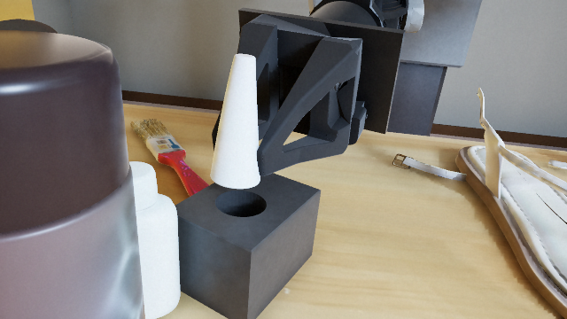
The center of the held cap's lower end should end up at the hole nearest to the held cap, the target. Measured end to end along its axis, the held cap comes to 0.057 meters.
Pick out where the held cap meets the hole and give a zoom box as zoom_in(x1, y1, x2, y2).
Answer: zoom_in(150, 40, 380, 270)
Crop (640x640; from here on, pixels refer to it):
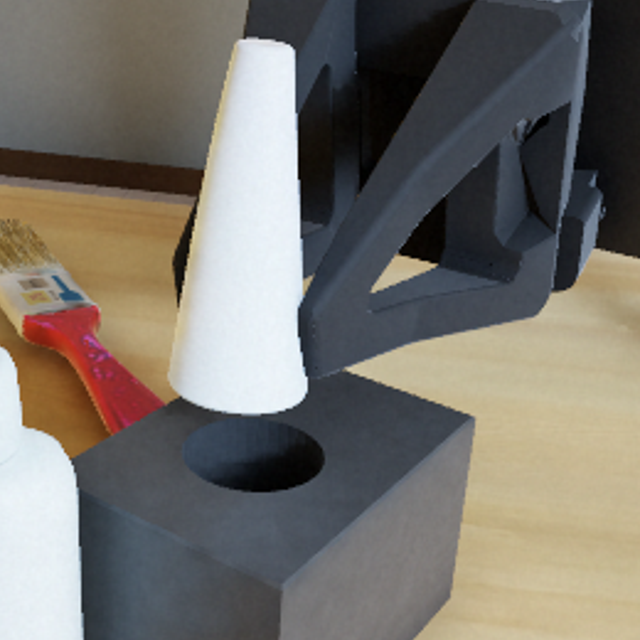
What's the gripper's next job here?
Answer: Tilt the held cap's tail end 2° left and 4° towards the camera, pivoting on its bottom. Move the held cap 3.1 mm right and 5.2 mm towards the camera. Then push it straight in.
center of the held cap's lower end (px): (237, 386)
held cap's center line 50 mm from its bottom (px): (261, 87)
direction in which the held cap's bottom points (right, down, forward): [-0.12, 0.93, 0.36]
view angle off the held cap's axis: 65°
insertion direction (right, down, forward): [-0.08, 0.90, 0.43]
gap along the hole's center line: 9.8 mm
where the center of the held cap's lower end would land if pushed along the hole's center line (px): (235, 436)
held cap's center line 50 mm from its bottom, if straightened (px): (248, 90)
